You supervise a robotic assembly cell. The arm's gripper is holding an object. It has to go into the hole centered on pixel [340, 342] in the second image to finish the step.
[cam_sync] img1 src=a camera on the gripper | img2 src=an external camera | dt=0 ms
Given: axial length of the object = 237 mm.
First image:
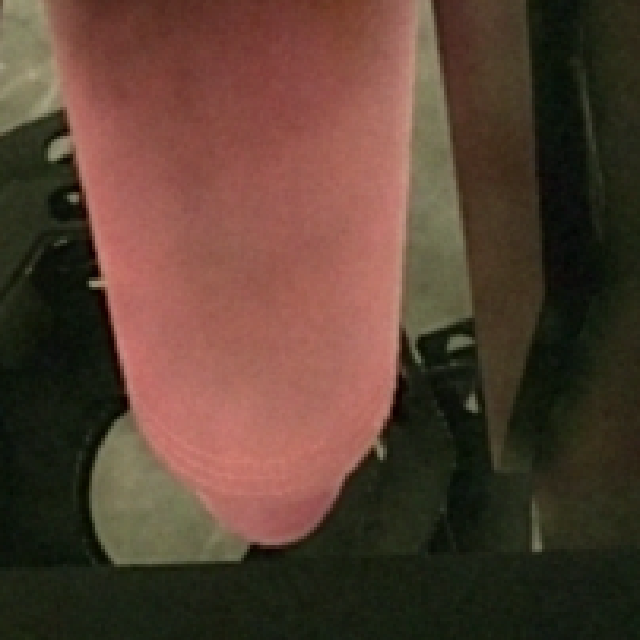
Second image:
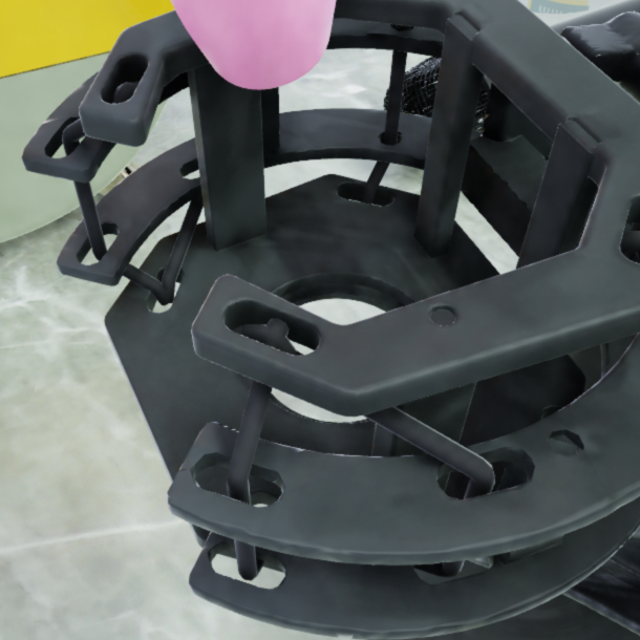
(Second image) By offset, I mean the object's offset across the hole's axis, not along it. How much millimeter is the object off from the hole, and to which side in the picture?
9.8 mm to the left
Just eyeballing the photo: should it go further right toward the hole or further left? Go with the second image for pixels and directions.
It should go further right.
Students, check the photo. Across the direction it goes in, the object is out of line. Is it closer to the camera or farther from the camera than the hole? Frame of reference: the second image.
Farther
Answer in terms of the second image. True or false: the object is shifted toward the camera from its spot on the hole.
False
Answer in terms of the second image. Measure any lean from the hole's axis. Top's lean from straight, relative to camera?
11° toward the camera.
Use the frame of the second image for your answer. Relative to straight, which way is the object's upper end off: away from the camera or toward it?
Its upper end is off toward the camera.
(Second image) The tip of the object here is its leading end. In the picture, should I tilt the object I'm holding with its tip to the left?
Yes
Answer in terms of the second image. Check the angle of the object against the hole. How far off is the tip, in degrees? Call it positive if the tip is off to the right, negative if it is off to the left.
+7°
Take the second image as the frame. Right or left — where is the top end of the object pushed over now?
It is pushed over to the left.
